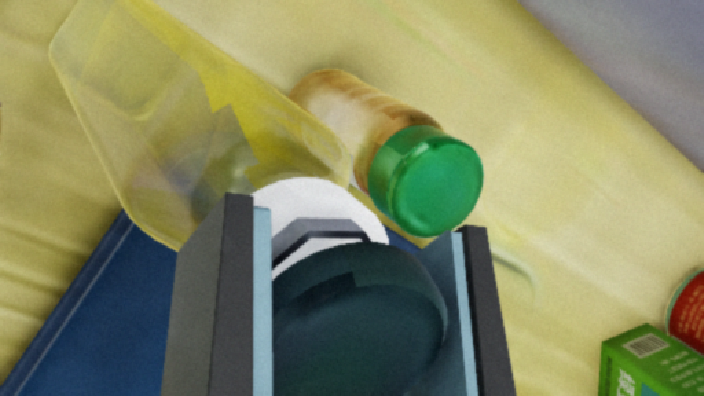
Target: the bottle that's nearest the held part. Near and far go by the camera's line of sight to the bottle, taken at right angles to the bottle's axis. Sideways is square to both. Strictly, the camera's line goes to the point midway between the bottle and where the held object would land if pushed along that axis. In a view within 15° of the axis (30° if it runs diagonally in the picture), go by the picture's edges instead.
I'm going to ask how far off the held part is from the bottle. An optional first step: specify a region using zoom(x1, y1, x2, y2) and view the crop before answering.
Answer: zoom(190, 136, 450, 396)
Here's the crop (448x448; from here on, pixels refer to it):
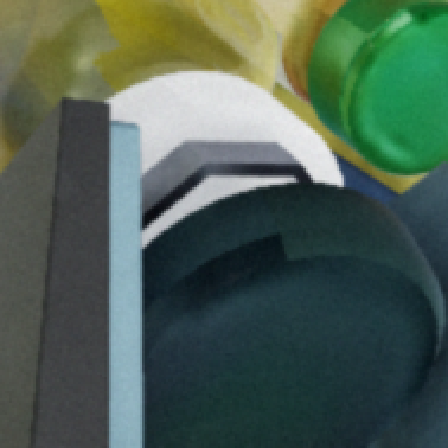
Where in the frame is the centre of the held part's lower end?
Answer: (258, 315)
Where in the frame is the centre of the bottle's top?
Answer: (230, 279)
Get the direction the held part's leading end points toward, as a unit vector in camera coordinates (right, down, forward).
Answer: [-0.29, -0.52, 0.80]
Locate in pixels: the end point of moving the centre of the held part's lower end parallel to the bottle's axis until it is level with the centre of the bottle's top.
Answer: (230, 281)
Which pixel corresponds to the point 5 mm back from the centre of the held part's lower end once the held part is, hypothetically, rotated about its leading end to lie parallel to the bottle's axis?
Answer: (281, 342)
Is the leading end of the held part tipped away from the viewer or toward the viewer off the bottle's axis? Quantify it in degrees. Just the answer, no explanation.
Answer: Toward, 3°
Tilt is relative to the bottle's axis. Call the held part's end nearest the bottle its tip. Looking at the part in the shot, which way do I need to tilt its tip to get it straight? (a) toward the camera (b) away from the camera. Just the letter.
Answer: b
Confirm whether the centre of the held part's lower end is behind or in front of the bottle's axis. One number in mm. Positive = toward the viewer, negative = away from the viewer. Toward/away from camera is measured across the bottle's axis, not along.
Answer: -0.1
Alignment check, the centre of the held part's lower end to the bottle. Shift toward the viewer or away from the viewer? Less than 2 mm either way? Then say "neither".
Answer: neither
